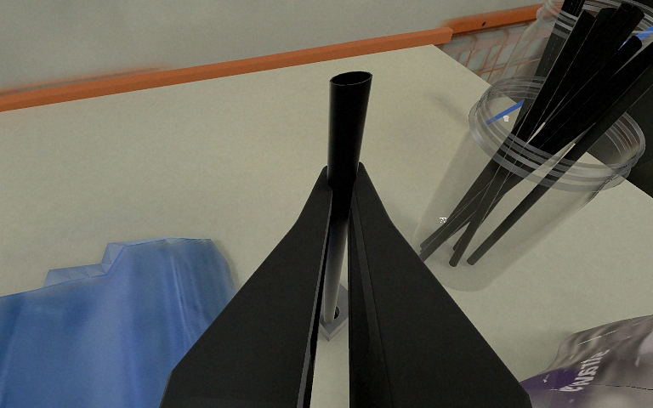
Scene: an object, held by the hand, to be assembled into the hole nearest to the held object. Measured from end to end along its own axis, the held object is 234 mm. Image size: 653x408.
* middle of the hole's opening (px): [332, 311]
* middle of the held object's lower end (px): [328, 318]
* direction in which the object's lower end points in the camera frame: [-0.01, 0.53, 0.85]
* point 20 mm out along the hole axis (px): [333, 303]
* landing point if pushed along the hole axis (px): [328, 320]
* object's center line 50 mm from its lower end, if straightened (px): [332, 296]

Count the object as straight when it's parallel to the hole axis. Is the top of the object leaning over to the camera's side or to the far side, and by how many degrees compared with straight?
To the camera's side, 6 degrees.

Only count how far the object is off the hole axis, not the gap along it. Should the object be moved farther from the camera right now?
Yes

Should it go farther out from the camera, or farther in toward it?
Farther out from the camera, 8.3 mm.
